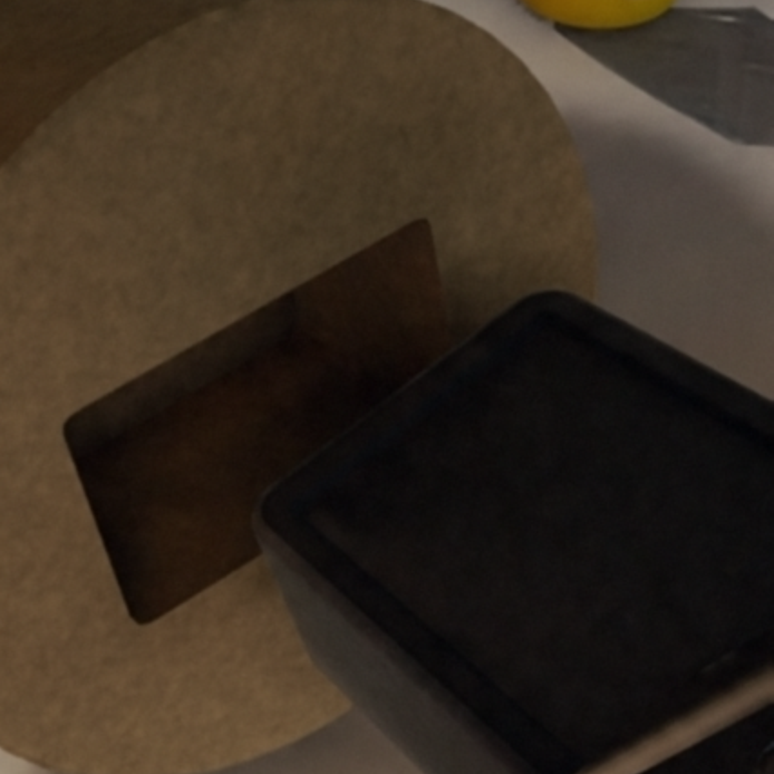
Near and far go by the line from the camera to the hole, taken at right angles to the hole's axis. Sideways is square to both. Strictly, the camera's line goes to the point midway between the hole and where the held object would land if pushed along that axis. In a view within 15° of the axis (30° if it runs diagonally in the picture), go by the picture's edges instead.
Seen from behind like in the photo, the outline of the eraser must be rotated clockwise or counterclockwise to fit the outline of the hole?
clockwise
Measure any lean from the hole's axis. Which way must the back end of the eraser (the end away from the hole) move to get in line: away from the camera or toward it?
Toward it
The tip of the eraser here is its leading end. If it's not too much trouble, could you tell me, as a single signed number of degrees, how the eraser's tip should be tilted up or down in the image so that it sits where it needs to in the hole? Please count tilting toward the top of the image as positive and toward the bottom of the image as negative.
-3°
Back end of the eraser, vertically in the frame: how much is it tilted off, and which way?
3°, down
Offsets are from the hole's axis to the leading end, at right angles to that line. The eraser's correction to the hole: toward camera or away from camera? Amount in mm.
Toward camera, 13.4 mm.
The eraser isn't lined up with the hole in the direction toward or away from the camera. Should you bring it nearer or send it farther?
Nearer
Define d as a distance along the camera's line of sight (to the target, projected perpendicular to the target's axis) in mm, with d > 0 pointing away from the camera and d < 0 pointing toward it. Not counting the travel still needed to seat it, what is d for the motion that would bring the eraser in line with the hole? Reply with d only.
-13.4
